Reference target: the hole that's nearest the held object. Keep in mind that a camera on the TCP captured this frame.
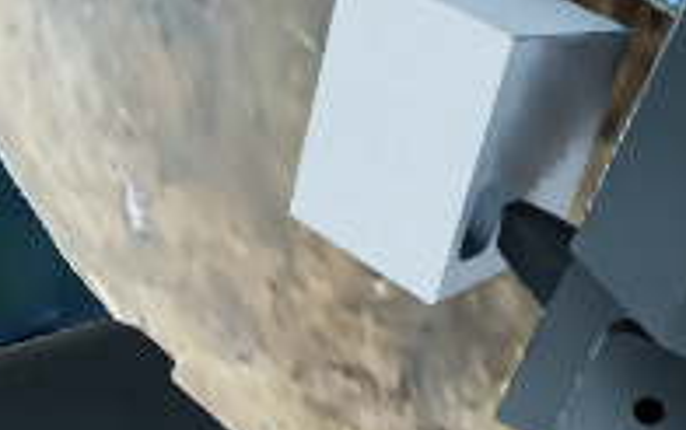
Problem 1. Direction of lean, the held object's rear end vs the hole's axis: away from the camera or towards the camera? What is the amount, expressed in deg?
Towards, 7.8°

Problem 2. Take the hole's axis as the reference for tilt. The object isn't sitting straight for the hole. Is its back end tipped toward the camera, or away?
Toward

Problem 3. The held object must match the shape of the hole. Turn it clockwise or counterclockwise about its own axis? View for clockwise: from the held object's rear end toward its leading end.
Clockwise

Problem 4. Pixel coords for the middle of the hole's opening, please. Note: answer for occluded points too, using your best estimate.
(483, 220)

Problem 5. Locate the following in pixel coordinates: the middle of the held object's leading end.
(506, 223)

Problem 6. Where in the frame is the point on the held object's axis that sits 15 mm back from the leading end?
(549, 257)

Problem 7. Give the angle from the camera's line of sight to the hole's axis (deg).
64.1°

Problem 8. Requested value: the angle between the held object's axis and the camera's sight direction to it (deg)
58.1°

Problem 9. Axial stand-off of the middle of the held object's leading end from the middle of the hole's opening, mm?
5 mm

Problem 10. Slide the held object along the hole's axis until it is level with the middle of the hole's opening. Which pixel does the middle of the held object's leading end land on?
(490, 213)
